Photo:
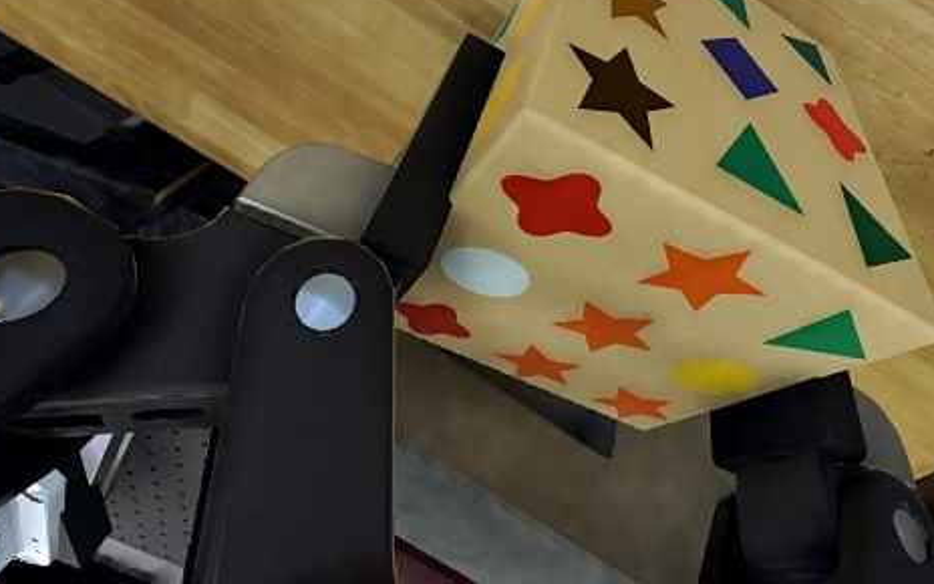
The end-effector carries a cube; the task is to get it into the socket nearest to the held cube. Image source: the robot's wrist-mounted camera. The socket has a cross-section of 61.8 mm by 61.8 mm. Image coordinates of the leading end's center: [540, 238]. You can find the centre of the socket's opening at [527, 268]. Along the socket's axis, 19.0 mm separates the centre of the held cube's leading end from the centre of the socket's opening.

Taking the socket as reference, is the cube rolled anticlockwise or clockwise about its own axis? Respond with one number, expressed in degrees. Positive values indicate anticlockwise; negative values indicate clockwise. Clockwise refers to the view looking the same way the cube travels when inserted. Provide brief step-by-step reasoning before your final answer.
Across its leading end, its midline runs from [419, 179] to [647, 290]
Matched to the socket, that would run from [429, 163] to [645, 309]
So it's rolled about 9° anticlockwise
So: 9
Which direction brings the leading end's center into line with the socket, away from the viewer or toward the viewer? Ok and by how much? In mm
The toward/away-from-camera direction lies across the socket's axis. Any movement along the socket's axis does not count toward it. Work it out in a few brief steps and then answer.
Leading end at [540, 238], socket at [527, 268]
Gap along the axis ≈ 19.0 mm
Pushed straight in, it lands at [493, 284]
Its miss has a component of 35.4 px toward the viewer
Scale that way ≈ 3.05 px/mm
Offset = 35.4 / 3.05 = 11.6 mm
So: 11.6 mm away
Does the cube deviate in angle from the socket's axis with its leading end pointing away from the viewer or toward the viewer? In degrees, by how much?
12° away
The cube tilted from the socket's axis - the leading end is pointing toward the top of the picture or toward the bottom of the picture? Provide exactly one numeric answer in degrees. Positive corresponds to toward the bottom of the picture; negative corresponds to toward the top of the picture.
-3
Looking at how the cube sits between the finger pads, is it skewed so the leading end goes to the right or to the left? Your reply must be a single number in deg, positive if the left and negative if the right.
0
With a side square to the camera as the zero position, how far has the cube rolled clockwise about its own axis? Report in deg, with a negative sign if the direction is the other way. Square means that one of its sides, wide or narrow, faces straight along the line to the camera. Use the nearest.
-31
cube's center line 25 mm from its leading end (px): [607, 180]
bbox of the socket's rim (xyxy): [355, 134, 631, 464]
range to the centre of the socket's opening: 13.3 cm
